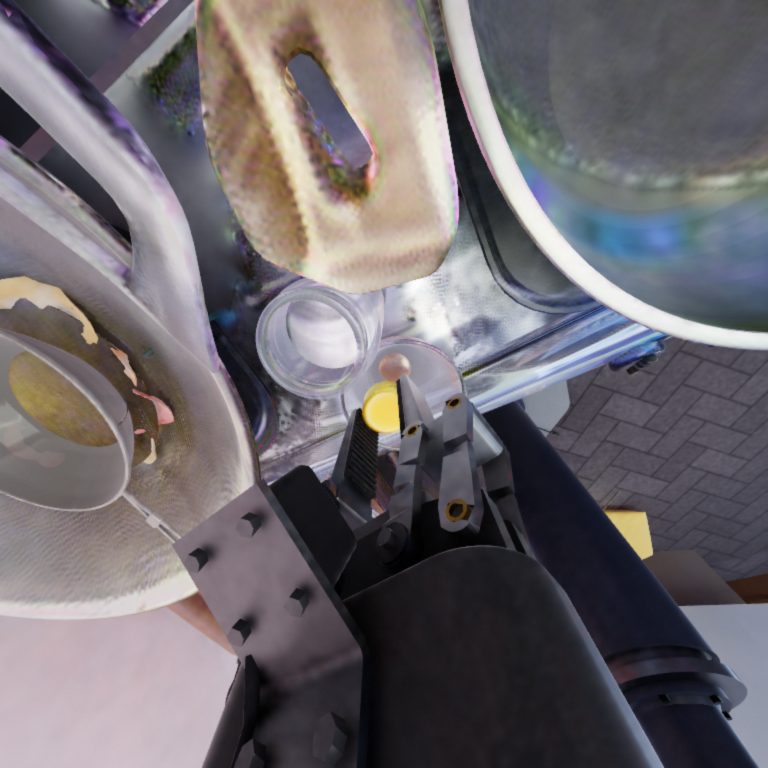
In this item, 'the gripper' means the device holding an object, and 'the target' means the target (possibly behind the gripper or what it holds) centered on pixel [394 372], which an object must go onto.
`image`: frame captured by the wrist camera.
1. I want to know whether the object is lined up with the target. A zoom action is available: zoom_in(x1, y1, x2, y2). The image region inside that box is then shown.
zoom_in(320, 340, 420, 440)
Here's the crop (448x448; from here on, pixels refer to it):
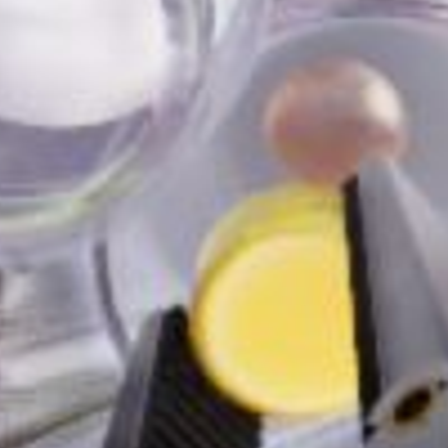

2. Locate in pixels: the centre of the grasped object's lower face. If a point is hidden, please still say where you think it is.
(298, 279)

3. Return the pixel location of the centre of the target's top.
(333, 144)

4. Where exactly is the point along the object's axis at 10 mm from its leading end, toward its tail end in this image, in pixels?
(300, 313)

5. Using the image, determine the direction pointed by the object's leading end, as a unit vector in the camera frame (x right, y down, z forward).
[-0.03, -0.42, 0.91]

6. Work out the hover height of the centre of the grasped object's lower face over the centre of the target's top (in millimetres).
31.1 mm

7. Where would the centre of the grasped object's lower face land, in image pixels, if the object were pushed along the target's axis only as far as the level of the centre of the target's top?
(305, 190)

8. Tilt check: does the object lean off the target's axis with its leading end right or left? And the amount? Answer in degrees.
Left, 4°

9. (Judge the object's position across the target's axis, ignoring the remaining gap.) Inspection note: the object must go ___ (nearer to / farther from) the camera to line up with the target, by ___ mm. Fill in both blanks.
Nearer to, 9.1 mm

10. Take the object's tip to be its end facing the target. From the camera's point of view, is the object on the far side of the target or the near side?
The far side
